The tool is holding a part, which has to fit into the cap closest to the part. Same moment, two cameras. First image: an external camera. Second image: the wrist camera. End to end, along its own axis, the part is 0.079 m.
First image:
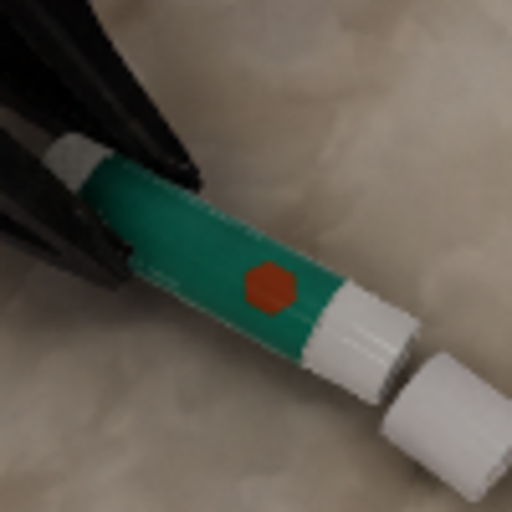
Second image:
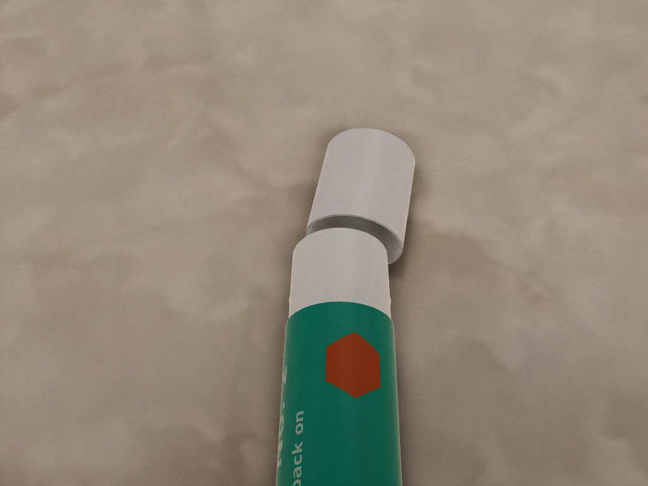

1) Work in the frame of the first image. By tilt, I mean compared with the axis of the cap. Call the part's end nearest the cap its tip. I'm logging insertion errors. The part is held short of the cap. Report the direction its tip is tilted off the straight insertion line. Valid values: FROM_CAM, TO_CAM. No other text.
FROM_CAM
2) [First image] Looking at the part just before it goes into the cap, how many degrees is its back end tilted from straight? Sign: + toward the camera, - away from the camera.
+8°
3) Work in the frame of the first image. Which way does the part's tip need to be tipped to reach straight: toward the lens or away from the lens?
Toward the lens, by 8°.
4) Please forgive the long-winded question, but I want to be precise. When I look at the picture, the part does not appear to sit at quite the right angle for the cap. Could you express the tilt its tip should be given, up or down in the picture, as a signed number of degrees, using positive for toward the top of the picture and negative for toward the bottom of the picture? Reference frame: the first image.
-8°
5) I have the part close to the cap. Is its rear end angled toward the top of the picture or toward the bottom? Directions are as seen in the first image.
Bottom
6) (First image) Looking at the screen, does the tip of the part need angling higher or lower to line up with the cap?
Lower
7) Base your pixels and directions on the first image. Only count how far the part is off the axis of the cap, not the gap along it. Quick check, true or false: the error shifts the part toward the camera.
True
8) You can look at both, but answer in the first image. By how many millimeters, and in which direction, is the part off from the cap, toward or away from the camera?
2 mm toward the camera
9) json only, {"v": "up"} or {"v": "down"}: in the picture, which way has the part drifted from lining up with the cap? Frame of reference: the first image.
{"v": "up"}
